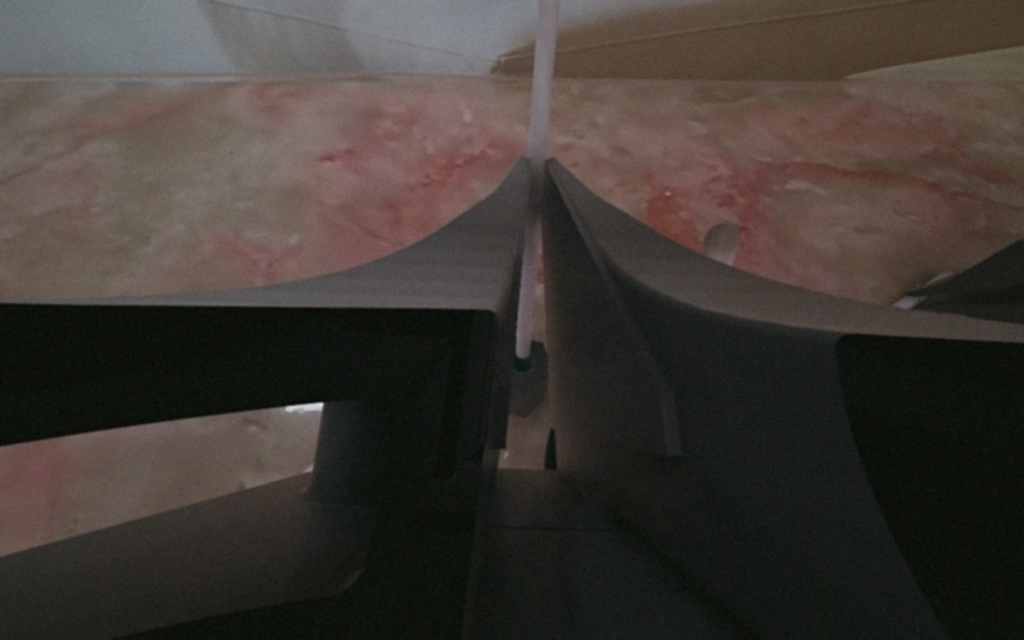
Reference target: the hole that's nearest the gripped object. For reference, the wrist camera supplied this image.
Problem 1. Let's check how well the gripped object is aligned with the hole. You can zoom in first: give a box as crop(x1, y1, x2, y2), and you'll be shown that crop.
crop(480, 300, 580, 400)
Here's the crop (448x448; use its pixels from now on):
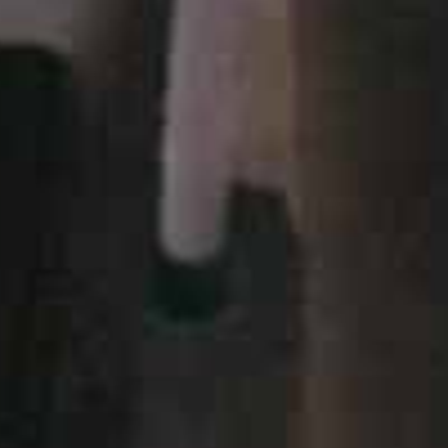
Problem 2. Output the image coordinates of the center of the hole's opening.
(190, 277)
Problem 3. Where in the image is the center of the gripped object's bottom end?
(190, 248)
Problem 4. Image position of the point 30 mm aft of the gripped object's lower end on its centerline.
(205, 58)
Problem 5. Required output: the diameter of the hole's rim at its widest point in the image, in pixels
100 px
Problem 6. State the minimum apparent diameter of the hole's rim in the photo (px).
92 px
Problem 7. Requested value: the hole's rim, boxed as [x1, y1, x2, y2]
[140, 231, 240, 323]
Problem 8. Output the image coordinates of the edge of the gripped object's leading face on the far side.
(193, 227)
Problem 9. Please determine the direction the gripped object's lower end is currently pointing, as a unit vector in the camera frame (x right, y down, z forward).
[-0.02, 0.64, 0.77]
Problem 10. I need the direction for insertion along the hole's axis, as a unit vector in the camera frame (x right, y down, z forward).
[-0.03, 0.50, 0.86]
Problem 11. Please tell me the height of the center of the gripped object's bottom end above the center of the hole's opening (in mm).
3.1 mm
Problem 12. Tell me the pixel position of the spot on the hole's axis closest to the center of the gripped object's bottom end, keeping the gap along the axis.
(191, 265)
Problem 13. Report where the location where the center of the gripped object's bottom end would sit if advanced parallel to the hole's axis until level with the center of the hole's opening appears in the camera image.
(189, 261)
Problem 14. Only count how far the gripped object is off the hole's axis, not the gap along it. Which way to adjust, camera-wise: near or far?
Near.
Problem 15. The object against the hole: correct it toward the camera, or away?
toward the camera
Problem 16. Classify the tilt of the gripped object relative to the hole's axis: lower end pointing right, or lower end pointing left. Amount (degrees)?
Right, 2°
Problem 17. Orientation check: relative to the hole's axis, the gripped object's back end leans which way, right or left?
Left
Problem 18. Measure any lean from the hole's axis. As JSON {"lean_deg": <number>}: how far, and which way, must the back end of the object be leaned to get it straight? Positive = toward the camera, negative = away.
{"lean_deg": 10}
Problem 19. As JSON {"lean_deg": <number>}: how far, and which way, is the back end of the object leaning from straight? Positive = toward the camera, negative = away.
{"lean_deg": -10}
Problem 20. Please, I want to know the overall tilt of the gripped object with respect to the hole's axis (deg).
10°
